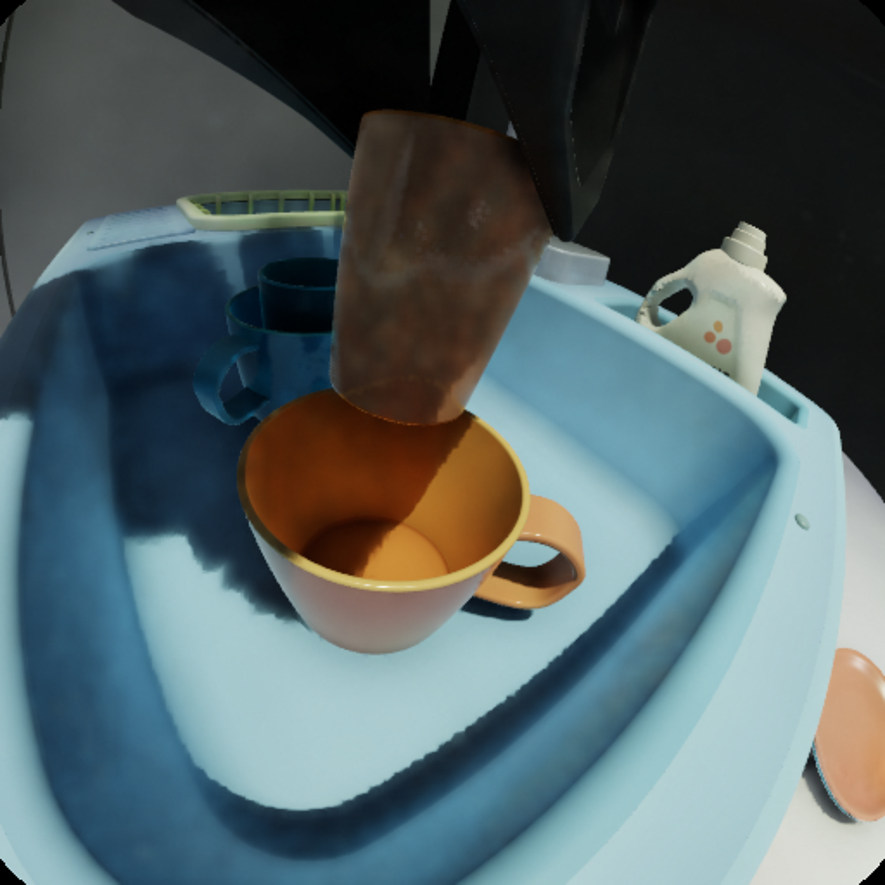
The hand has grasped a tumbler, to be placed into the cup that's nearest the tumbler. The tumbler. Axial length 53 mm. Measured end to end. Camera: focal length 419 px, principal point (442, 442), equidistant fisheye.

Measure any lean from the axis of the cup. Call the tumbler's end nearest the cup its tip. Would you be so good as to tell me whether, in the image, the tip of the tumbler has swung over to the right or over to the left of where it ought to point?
It has swung 6° over to the left.
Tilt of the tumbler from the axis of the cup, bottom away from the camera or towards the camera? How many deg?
5° towards
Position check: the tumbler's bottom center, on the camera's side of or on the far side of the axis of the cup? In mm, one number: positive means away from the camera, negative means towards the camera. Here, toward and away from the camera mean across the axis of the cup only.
16.0
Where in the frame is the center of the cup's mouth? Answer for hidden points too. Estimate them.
(386, 460)
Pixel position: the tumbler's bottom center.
(397, 388)
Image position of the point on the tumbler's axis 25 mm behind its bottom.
(429, 278)
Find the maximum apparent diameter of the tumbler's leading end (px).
140
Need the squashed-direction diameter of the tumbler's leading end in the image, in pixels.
62
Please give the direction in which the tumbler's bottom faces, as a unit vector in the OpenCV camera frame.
[-0.29, 0.81, 0.51]
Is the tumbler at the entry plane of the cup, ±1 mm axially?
no
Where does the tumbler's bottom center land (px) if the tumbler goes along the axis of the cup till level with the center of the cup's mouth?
(393, 415)
